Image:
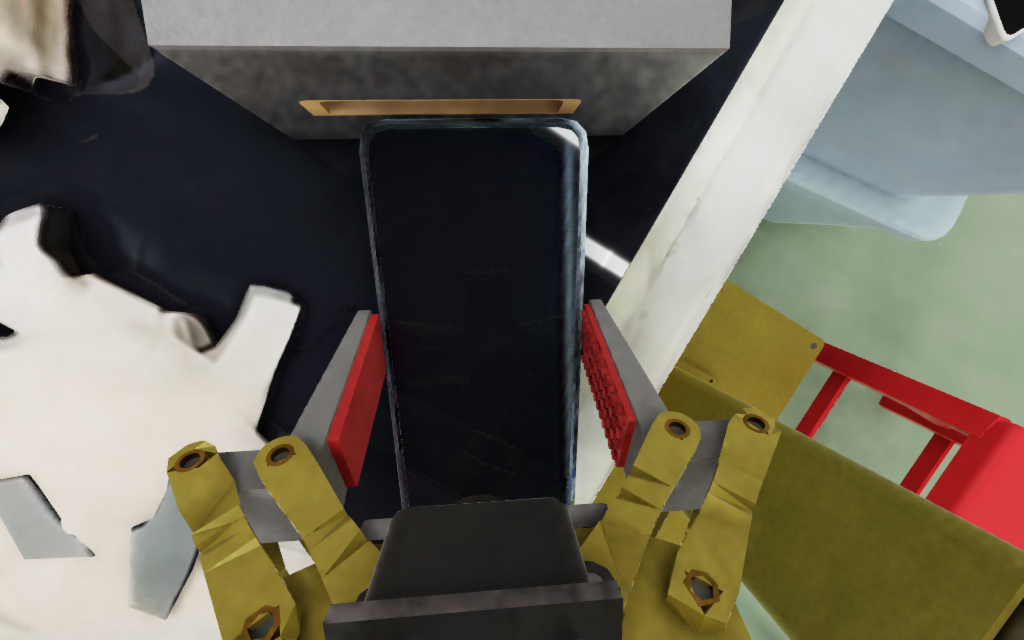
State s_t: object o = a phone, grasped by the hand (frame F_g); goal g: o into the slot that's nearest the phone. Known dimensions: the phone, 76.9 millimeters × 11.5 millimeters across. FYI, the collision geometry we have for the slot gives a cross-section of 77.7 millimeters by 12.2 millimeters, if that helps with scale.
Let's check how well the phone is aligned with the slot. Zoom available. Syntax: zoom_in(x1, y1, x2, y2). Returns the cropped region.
zoom_in(190, 0, 790, 600)
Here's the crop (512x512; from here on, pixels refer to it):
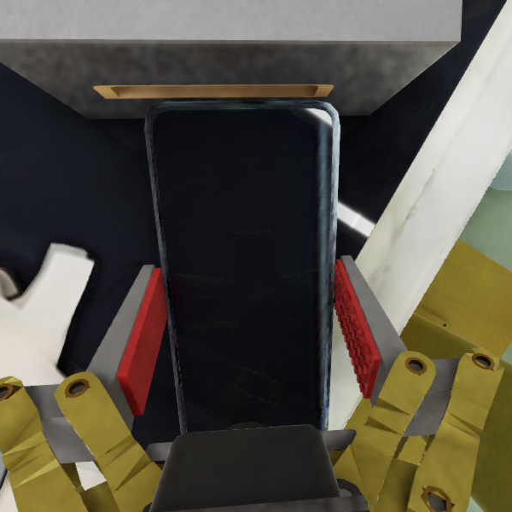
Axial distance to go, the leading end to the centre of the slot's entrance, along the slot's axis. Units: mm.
4 mm
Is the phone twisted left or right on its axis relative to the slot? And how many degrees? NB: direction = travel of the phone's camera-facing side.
2.3° left
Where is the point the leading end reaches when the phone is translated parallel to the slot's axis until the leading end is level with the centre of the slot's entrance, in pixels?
(241, 93)
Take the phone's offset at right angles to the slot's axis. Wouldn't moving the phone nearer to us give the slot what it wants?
Yes
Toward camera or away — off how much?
2 mm away from the camera.
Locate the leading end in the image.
(242, 102)
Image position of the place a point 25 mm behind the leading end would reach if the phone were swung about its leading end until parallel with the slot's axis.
(245, 167)
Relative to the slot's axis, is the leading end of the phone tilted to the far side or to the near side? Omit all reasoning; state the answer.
near side
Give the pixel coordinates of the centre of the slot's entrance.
(218, 91)
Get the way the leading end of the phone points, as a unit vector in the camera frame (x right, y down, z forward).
[-0.03, -0.97, -0.24]
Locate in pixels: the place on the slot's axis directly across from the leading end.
(218, 101)
